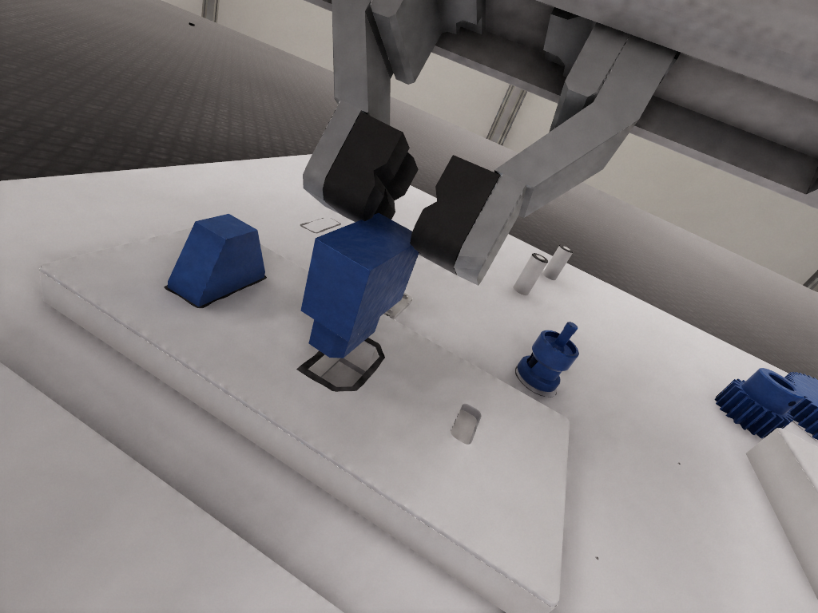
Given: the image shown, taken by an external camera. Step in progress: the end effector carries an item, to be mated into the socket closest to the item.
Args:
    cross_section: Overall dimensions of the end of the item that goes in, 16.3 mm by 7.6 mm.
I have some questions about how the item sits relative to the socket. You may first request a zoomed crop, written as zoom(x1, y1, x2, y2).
zoom(250, 190, 490, 430)
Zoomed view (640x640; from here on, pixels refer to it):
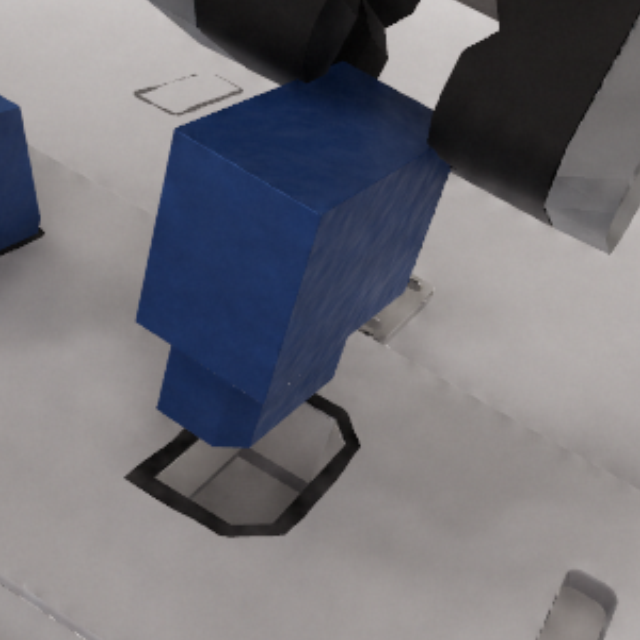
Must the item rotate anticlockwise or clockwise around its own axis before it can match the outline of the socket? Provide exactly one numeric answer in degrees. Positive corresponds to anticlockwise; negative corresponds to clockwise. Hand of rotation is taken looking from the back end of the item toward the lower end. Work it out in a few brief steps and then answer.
Across its lower end, its midline runs from (220, 364) to (293, 411)
Matched to the socket, that would run from (218, 365) to (295, 410)
So it's rolled about 4° clockwise
So: +4
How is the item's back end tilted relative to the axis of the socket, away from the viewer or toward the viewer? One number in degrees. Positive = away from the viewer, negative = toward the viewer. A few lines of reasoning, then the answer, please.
If it were straight, the item would be seen about 53° from end-on
It's seen about 49° from end-on
Its back end leans 53 - 49 = 4° toward the viewer, so its lower end points away from the viewer
So: -4
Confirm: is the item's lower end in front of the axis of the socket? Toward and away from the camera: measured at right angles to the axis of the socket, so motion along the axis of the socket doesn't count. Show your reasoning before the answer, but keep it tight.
Lower end at (256, 387), socket at (264, 451)
Gap along the axis ≈ 4.9 mm
Pushed straight in, it lands at (240, 431)
Its miss has a component of 11.2 px away from the viewer
Scale that way ≈ 7.65 px/mm
Offset = 11.2 / 7.65 = 1.5 mm
So: no
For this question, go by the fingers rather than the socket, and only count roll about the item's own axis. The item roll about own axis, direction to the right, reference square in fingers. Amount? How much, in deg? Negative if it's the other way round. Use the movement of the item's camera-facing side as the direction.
-3
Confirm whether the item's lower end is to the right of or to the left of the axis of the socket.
left
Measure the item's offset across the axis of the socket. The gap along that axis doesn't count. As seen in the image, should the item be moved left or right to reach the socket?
Right
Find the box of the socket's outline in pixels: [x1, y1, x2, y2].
[157, 377, 345, 524]
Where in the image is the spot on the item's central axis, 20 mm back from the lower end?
(316, 184)
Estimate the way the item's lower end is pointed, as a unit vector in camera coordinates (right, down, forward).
[-0.30, 0.77, 0.56]
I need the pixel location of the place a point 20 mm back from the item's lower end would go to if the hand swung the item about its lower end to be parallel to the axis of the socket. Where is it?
(329, 180)
